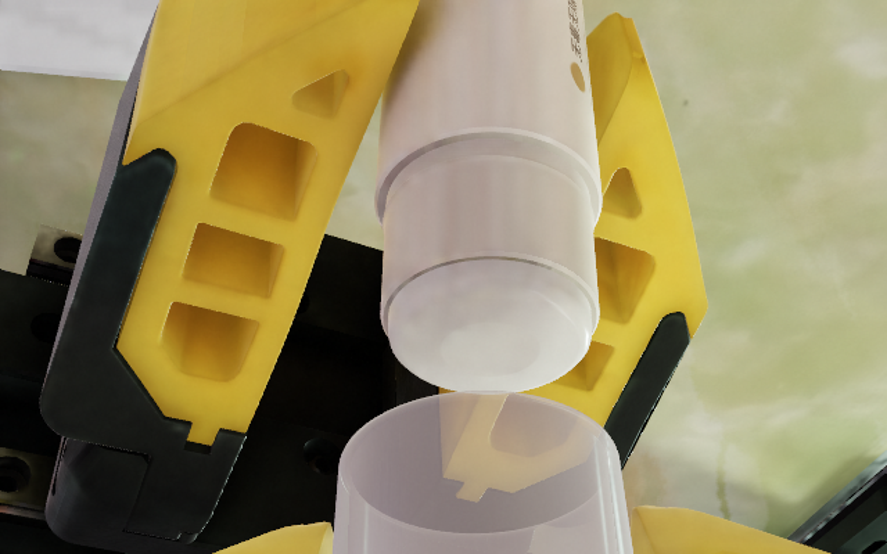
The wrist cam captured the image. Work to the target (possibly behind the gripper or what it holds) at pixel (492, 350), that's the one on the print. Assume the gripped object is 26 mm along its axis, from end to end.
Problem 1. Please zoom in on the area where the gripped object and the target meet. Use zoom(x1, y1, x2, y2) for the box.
zoom(270, 94, 730, 554)
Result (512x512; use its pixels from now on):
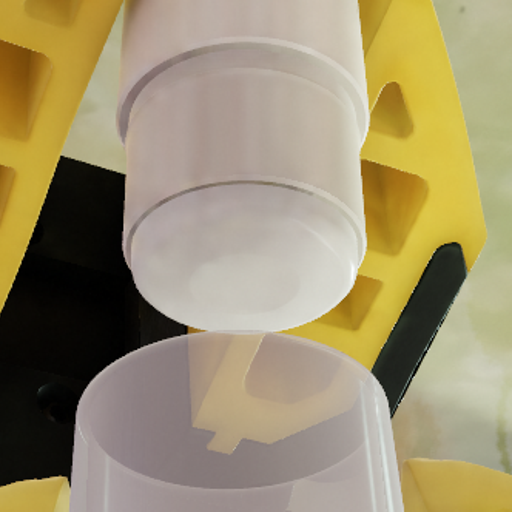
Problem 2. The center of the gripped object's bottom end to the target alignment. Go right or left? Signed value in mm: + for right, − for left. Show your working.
Leading end at (232, 418), target at (246, 285)
Gap along the axis ≈ 14.1 mm
Pushed straight on, it lands at (228, 274)
Its miss has a component of 18.3 px left
Scale that way ≈ 11.17 px/mm
Offset = 18.3 / 11.17 = 1.6 mm
So: +1.6
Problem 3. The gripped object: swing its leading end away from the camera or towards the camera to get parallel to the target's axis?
Towards
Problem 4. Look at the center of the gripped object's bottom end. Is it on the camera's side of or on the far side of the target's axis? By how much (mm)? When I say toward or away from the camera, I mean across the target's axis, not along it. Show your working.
Leading end at (232, 418), target at (246, 285)
Gap along the axis ≈ 14.1 mm
Pushed straight on, it lands at (228, 274)
Its miss has a component of 11.9 px towards the camera
Scale that way ≈ 6.16 px/mm
Offset = 11.9 / 6.16 = 1.9 mm
So: Camera's side, 1.9 mm
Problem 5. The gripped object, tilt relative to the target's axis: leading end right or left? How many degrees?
0 deg
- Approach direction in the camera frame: [-0.01, -0.80, 0.60]
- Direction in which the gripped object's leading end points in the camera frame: [-0.01, -0.75, 0.66]
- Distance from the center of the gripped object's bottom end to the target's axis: 2.5 mm
